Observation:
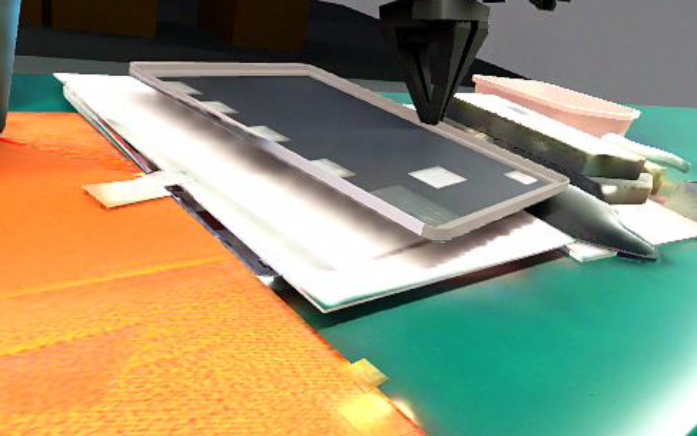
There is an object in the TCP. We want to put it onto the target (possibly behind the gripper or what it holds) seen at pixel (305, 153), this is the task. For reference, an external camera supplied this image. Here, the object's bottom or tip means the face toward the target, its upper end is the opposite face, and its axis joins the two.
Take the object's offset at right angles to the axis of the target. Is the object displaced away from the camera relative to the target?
Yes

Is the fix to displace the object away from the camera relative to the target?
No

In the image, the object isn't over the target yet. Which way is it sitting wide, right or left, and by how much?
Right, 26 mm

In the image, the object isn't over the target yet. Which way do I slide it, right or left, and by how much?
Left, 26 mm
